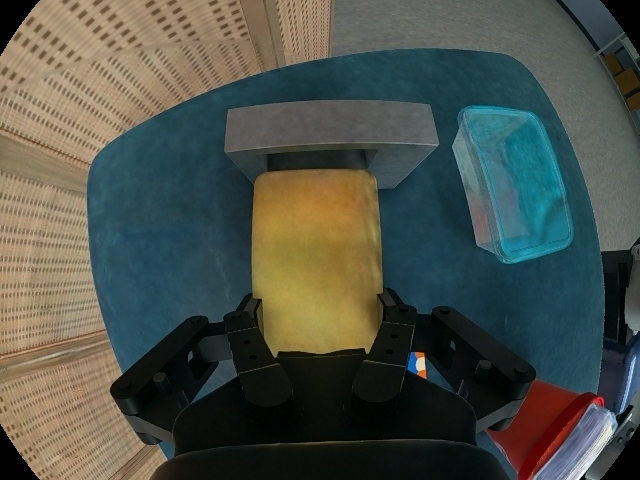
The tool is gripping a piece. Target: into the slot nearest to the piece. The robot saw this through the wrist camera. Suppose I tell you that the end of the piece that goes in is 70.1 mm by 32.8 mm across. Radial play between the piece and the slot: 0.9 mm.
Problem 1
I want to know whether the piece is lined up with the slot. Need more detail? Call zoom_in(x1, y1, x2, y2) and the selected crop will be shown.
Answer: zoom_in(150, 60, 450, 360)
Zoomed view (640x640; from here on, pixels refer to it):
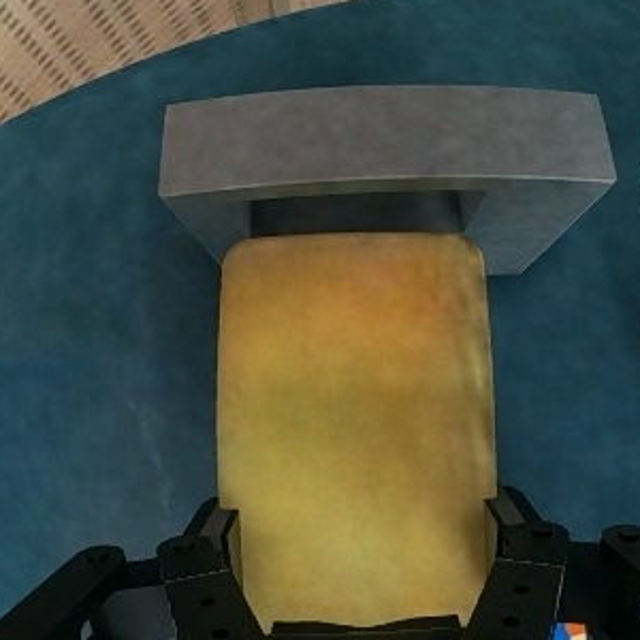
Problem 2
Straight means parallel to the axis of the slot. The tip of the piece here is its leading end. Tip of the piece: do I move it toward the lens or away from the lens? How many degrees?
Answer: Toward the lens, 5°
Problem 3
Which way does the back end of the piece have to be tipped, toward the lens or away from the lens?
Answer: Away from the lens
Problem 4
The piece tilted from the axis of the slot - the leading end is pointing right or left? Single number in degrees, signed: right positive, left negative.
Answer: 1
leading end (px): (350, 253)
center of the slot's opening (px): (356, 216)
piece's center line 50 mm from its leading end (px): (356, 426)
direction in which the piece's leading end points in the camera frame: [-0.04, -0.99, 0.15]
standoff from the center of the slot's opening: 11.6 mm
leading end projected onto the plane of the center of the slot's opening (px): (348, 217)
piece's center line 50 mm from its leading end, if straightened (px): (359, 426)
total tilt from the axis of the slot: 5°
